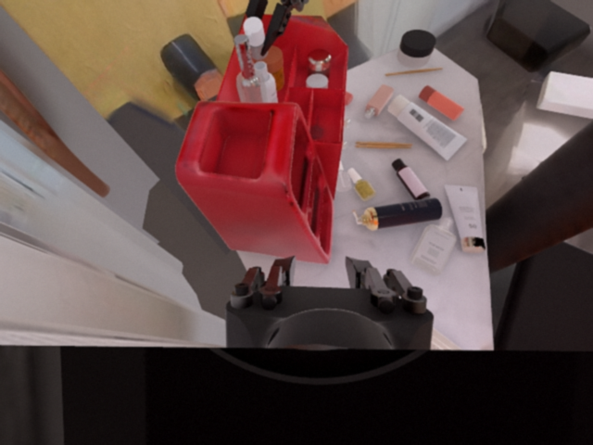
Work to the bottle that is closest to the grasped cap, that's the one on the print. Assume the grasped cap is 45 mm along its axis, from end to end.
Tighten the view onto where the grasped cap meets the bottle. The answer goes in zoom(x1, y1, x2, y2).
zoom(210, 0, 310, 100)
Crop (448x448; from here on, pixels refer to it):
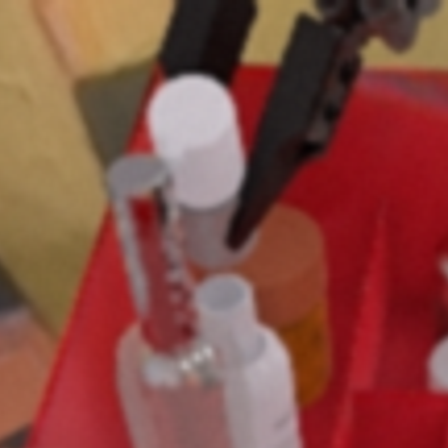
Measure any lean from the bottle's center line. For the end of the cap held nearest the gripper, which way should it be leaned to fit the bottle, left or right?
right
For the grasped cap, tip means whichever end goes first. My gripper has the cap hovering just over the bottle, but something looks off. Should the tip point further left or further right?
Further left.
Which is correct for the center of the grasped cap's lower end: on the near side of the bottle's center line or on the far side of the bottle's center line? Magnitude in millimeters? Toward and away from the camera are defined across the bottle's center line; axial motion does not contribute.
3.3 mm to the near side
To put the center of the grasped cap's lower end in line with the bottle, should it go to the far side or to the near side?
Far side
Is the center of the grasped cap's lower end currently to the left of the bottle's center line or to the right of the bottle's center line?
Right
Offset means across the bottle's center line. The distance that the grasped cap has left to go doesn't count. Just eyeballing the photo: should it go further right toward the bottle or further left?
It should go further left.
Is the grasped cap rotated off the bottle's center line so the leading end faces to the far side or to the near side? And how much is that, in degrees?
16° to the far side
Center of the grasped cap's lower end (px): (218, 235)
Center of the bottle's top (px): (221, 294)
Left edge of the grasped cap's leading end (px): (178, 242)
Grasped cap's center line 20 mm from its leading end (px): (206, 183)
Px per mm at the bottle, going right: 3.1
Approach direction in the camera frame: [0.05, 0.44, 0.90]
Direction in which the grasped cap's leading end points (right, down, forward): [0.04, 0.16, 0.99]
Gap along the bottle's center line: 21.2 mm
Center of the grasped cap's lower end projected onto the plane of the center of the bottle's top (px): (229, 299)
